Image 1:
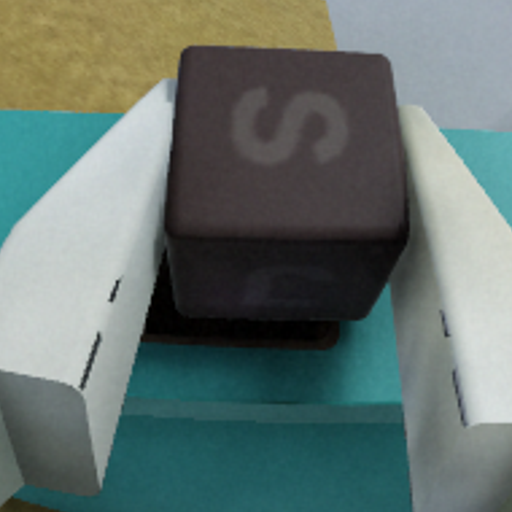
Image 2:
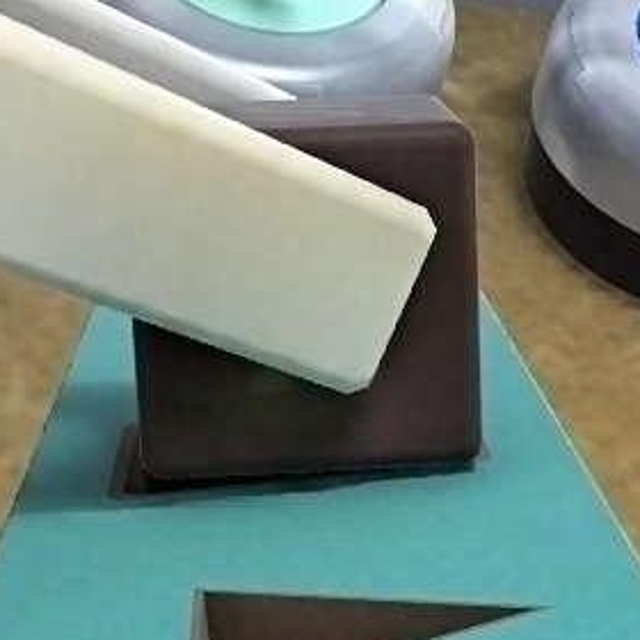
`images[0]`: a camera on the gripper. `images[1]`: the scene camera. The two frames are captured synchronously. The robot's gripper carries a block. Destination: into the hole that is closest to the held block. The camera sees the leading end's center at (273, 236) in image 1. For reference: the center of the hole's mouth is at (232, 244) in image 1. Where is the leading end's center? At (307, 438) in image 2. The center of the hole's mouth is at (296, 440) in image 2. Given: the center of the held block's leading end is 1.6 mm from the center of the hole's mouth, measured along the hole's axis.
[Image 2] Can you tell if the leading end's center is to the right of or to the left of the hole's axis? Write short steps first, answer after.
Leading end at (307, 438), hole at (296, 440)
Gap along the axis ≈ 1.6 mm
Pushed straight in, it lands at (309, 454)
Its miss has a component of 11.3 px to the right
Scale that way ≈ 10.02 px/mm
Offset = 11.3 / 10.02 = 1.1 mm
Answer: Right
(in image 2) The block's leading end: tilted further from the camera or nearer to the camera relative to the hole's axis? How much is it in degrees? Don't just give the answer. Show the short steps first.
If it were straight, the block would be seen about 78° from end-on
It's seen about 77° from end-on
Its tail end leans 78 - 77 = 1° nearer to the camera, so its leading end points further from the camera
Answer: Further, 1°
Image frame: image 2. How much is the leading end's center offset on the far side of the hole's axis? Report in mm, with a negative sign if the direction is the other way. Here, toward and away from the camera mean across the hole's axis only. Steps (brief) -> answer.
Image 2: leading end at (307, 438), hole at (296, 440)
Image 1: leading end at (273, 236), hole at (232, 244)
Let g be the gap along the axis, d the offset away from image 2's camera, and s the offset to the right in image 2
s ≈ 1.1 mm
In image 2 it looks 0.1 mm out along the axis: 0.98 g + 0.21 d = 0.1
In image 1 it looks 6.9 mm across the axis (right is positive): -1.0 d + 0.03 s = 6.9
Solving: g = 1.6 mm, d = -6.9 mm
Answer: -6.9
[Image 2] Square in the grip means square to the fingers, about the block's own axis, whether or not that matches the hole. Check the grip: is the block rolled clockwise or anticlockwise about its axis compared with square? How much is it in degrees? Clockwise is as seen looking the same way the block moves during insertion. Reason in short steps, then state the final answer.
Across its leading end, its midline runs from (147, 446) to (466, 431)
Square in the fingers, that would run from (148, 443) to (467, 434)
So it's rolled about 5° anticlockwise
Answer: Anticlockwise, 5°
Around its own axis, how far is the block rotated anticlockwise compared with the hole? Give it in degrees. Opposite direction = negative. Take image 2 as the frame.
+1
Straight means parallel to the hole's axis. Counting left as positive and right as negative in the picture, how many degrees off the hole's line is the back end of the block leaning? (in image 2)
-3°
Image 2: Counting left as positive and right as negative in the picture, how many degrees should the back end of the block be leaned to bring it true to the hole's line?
3°
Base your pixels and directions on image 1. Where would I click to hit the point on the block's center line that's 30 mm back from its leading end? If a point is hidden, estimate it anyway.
(288, 137)
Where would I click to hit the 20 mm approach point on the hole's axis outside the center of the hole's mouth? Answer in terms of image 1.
(233, 192)
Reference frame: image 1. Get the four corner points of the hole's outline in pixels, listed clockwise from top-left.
(147, 156), (327, 164), (330, 341), (127, 332)
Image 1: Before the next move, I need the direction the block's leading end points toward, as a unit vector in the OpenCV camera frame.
[-0.05, 0.56, 0.83]
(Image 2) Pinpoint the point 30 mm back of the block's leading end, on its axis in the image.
(294, 131)
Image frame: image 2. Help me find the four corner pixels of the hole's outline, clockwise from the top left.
(138, 423), (449, 392), (476, 460), (121, 496)
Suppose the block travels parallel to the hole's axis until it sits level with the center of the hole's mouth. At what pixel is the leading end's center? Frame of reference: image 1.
(272, 240)
